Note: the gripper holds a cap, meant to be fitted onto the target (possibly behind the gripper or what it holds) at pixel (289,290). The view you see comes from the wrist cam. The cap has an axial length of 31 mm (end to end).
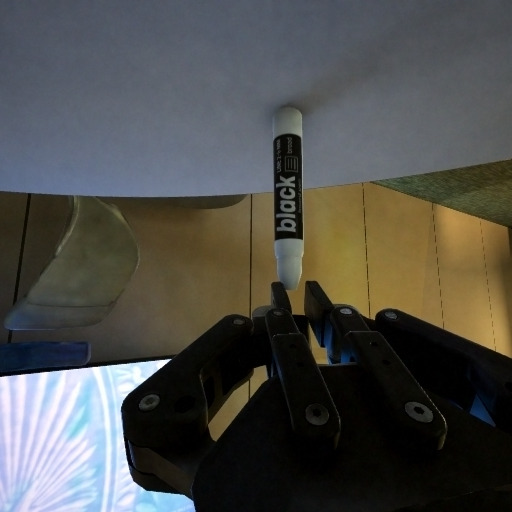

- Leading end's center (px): (295, 316)
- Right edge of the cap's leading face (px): (308, 316)
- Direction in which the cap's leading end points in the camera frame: [-0.01, -1.00, 0.07]
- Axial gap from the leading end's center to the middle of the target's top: 15.1 mm
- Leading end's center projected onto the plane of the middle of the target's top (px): (294, 290)
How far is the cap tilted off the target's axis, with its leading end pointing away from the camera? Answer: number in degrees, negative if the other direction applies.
-5
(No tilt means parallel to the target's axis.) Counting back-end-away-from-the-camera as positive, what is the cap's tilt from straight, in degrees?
5 degrees
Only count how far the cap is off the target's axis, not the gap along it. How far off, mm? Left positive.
-2.9 mm
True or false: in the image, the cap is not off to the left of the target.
True
